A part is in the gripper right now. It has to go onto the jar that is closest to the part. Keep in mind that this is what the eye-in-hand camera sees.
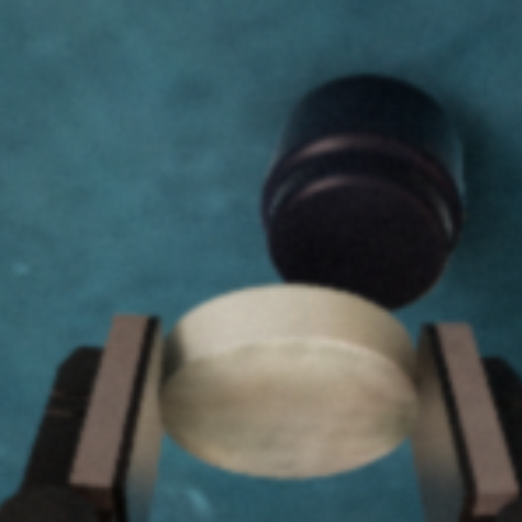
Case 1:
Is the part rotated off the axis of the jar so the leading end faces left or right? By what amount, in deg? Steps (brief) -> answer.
Leading end at (288, 363)
10 mm back along its center line: (288, 417)
If it were straight, that would be at (278, 411)
The difference has a component of 10.6 px right
At about 6.68 px/mm, that's 10.6 / 6.68 = 1.6 mm
Its tail end leans asin(1.6 / 10) = 9° that way, so its leading end points left
Answer: left, 9 degrees
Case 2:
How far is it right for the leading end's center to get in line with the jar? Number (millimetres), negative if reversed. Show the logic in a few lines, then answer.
Leading end at (288, 363), jar at (356, 252)
Gap along the axis ≈ 32.6 mm
Pushed straight on, it lands at (314, 236)
Its miss has a component of 44.2 px left
Scale that way ≈ 5.39 px/mm
Offset = 44.2 / 5.39 = 8.2 mm
Answer: 8.2
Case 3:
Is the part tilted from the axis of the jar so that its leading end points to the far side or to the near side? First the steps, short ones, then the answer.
Leading end at (288, 363)
10 mm back along its center line: (288, 417)
If it were straight, that would be at (278, 411)
The difference has a component of 4.9 px to the far side
At about 4.15 px/mm, that's 4.9 / 4.15 = 1.2 mm
Its tail end leans asin(1.2 / 10) = 7° that way, so its leading end points to the near side
Answer: near side
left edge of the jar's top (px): (265, 237)
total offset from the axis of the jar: 8.5 mm
